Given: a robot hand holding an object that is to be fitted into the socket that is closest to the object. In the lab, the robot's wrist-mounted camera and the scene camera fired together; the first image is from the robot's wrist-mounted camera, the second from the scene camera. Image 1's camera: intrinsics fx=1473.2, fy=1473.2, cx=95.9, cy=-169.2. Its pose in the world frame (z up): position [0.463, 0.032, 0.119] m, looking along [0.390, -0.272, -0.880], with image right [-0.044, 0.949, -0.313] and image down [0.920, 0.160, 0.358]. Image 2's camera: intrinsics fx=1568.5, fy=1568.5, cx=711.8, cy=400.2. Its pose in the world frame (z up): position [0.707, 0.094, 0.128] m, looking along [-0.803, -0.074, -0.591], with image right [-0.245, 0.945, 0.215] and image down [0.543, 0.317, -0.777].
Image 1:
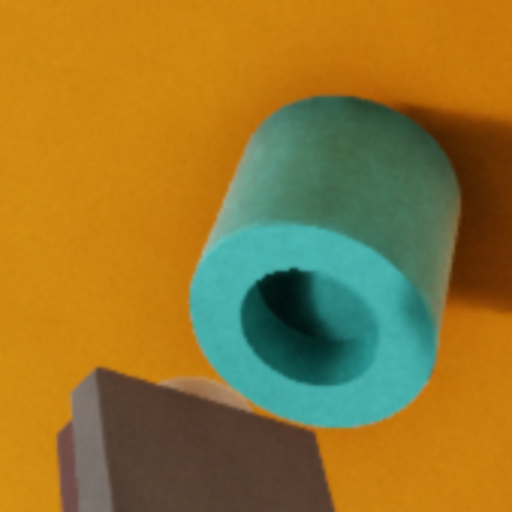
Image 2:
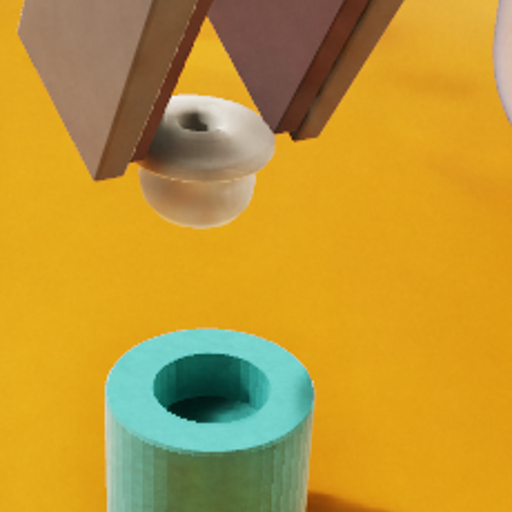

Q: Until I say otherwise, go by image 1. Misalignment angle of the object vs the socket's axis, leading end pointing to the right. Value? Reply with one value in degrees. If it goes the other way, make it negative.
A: 1

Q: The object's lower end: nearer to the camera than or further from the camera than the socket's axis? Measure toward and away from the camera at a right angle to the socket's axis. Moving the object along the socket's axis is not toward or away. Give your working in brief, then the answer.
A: Image 1: leading end at (204, 423), socket at (309, 328)
Image 2: leading end at (196, 205), socket at (212, 387)
Let g be the gap along the axis, d the offset away from image 1's camera, and s the offset to the right in image 1
s ≈ -6.5 mm
In image 1 it looks 10.4 mm out along the axis: 0.66 g + 0.75 d + 0.02 s = 10.4
In image 2 it looks 21.6 mm out along the axis: 0.78 g - 0.5 d - 0.36 s = 21.6
Solving: g = 21.5 mm, d = -4.9 mm
=> Nearer

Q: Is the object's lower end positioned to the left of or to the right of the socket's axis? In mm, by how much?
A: 6.5 mm left

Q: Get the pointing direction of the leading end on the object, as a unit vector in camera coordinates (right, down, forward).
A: [0.32, -0.35, 0.88]

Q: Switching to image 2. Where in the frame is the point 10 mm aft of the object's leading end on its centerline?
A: (198, 131)

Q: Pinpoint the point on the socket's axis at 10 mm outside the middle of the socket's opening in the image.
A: (214, 322)

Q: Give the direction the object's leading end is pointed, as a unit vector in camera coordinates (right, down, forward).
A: [-0.21, 0.79, 0.58]

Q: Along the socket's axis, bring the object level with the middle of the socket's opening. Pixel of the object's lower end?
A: (193, 349)

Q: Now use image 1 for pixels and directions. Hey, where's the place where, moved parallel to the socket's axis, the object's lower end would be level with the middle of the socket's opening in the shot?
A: (258, 269)
